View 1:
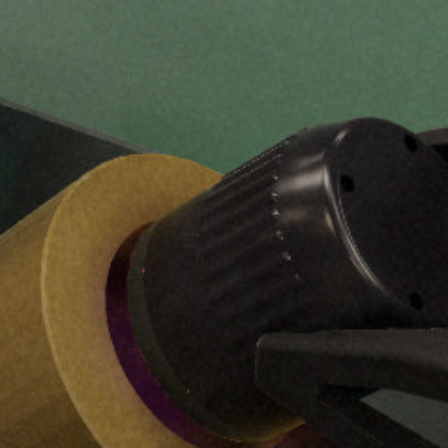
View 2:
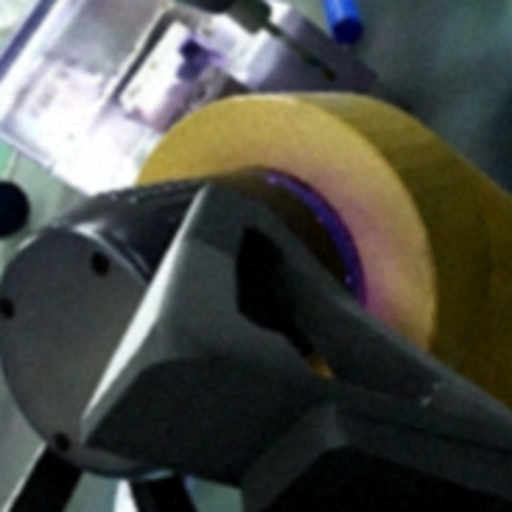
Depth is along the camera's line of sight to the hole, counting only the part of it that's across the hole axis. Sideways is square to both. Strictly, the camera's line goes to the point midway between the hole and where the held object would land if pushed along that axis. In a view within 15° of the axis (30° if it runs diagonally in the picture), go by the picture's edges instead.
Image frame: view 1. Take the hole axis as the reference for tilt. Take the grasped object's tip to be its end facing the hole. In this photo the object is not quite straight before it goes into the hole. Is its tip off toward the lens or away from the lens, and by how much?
Toward the lens, 2°
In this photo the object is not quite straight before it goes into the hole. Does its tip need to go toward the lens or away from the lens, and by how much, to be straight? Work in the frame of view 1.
Away from the lens, 2°
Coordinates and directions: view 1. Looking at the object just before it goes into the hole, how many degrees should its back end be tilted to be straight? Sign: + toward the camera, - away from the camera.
+2°
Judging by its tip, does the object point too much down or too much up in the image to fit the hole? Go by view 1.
up
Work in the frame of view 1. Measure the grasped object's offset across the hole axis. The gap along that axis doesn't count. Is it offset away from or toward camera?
Away
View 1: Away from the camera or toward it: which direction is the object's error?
Away from the camera.
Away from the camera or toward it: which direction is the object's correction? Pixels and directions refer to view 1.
Toward the camera.
